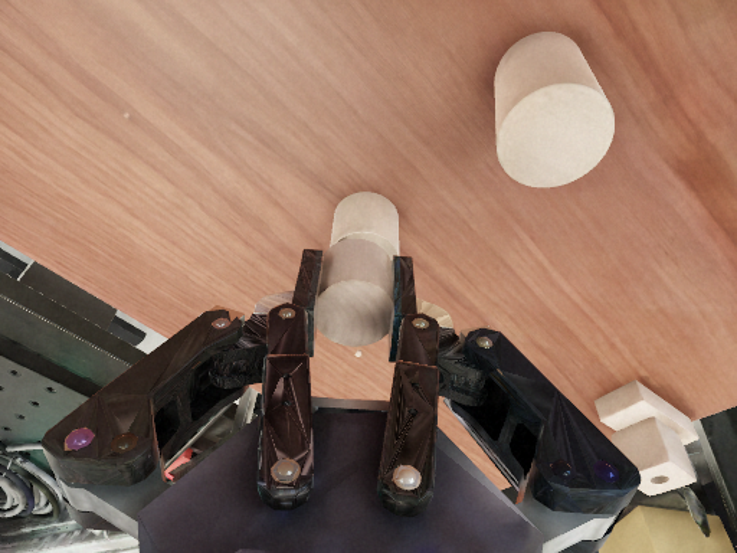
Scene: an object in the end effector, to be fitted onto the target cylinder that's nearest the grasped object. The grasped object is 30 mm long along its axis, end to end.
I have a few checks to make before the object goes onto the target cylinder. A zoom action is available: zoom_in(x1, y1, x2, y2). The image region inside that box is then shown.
zoom_in(260, 160, 440, 340)
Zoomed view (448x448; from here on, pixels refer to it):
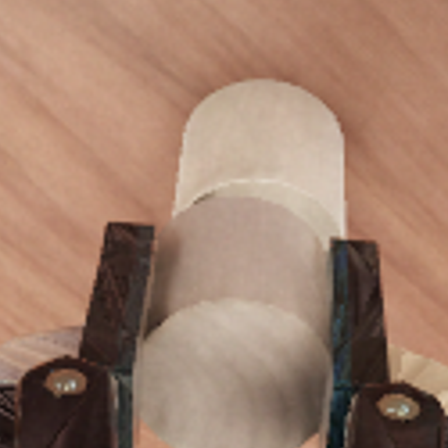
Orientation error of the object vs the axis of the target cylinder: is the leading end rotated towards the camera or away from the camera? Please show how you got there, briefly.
Leading end at [238, 274]
20 mm back along its center line: [234, 347]
If it were straight, that would be at [231, 364]
The difference has a component of 16.2 px towards the camera
At about 4.9 px/mm, that's 16.2 / 4.9 = 3.3 mm
Its tail end leans asin(3.3 / 20) = 9° that way, so its leading end points away from the camera
=> away
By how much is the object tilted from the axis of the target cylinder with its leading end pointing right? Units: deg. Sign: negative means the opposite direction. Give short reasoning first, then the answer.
Leading end at [238, 274]
20 mm back along its center line: [234, 347]
If it were straight, that would be at [231, 364]
The difference has a component of 1.5 px right
At about 6.88 px/mm, that's 1.5 / 6.88 = 0.2 mm
Its tail end leans asin(0.2 / 20) = 1° that way, so its leading end points left
=> -1
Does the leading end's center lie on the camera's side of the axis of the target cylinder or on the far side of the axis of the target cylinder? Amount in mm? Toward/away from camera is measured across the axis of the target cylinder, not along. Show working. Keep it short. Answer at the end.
Leading end at [238, 274], target cylinder at [257, 251]
Gap along the axis ≈ 9.0 mm
Pushed straight on, it lands at [240, 238]
Its miss has a component of 12.2 px towards the camera
Scale that way ≈ 4.71 px/mm
Offset = 12.2 / 4.71 = 2.6 mm
=> 2.6 mm to the camera's side
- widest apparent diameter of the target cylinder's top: 176 px
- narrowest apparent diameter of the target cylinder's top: 135 px
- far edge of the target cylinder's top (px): [252, 316]
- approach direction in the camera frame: [0.03, -0.67, 0.75]
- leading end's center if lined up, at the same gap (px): [255, 288]
